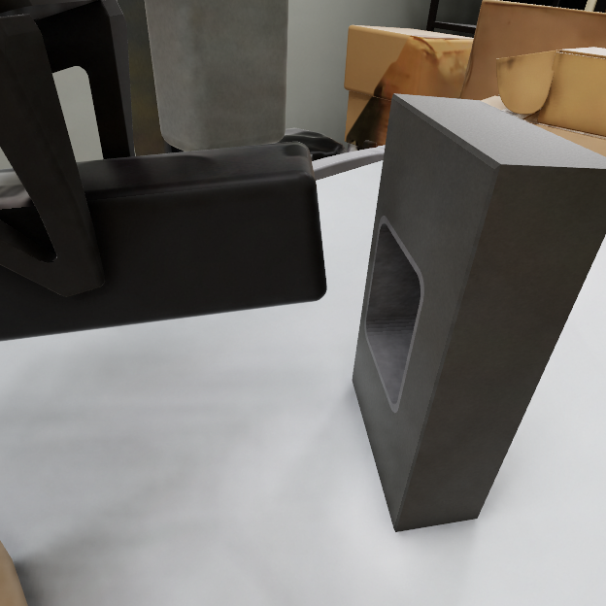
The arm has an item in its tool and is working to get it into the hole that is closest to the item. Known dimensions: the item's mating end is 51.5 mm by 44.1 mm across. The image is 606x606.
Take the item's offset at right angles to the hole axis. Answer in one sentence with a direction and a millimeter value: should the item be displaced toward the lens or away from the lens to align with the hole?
It should be displaced 12.6 mm toward the lens.
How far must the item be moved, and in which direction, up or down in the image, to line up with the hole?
35.6 mm down
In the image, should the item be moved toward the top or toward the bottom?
Bottom
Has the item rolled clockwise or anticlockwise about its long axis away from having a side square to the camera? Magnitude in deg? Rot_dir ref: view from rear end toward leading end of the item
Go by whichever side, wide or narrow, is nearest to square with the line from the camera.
25° clockwise
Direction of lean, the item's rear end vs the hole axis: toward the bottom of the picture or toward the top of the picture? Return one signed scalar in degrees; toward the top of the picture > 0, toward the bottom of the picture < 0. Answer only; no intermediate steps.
-6
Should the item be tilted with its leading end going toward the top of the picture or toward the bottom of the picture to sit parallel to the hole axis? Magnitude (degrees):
6° down
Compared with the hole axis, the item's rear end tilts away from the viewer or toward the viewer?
away
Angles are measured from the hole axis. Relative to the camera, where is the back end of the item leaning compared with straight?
Away from the camera
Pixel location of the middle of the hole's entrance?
x=388, y=311
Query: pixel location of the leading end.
x=318, y=218
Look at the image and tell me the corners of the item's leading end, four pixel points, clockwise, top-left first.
x=308, y=141, x=316, y=177, x=328, y=300, x=319, y=248
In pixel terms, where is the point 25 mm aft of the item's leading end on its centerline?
x=252, y=225
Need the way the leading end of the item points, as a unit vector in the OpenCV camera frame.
[0.99, -0.12, 0.10]
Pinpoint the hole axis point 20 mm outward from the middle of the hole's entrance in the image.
x=335, y=313
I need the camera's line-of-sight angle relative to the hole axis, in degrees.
72
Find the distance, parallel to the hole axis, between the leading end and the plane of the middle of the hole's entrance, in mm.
23.6 mm
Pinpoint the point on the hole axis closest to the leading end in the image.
x=325, y=314
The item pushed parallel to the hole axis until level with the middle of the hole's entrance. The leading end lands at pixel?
x=377, y=219
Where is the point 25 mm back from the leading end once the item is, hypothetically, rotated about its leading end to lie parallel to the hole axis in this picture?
x=251, y=218
